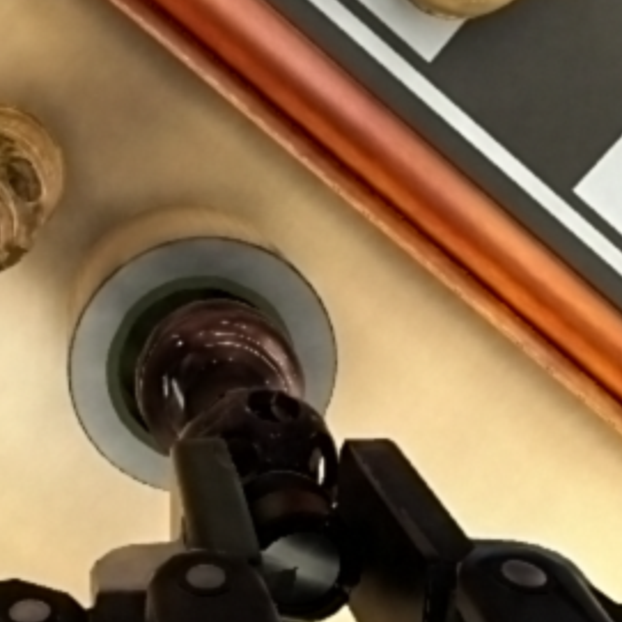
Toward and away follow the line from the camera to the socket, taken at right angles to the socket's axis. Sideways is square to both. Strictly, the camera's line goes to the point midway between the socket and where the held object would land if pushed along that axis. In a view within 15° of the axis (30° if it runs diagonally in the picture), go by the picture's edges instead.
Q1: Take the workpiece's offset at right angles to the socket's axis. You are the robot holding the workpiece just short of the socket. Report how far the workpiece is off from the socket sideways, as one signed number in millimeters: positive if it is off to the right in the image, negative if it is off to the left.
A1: +2 mm
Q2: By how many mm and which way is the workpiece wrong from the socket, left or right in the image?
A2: 2 mm right
